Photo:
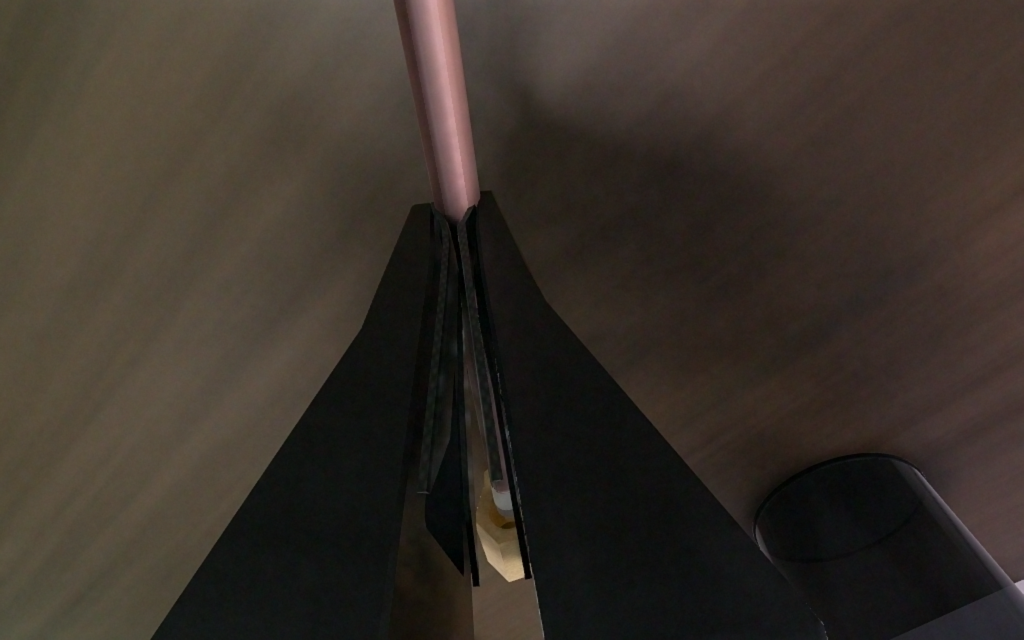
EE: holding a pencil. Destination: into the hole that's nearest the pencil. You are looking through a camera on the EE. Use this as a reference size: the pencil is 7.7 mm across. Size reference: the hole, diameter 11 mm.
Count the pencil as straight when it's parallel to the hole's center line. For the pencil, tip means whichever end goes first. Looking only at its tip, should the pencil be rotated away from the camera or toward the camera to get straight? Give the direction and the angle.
Away from the camera, 9°
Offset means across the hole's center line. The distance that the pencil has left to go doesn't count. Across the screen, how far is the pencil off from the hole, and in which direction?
0.7 mm to the right
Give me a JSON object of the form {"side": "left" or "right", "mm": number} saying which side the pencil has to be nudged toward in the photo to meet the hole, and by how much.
{"side": "left", "mm": 0.7}
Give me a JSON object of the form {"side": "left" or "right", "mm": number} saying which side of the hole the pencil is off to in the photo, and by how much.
{"side": "right", "mm": 0.7}
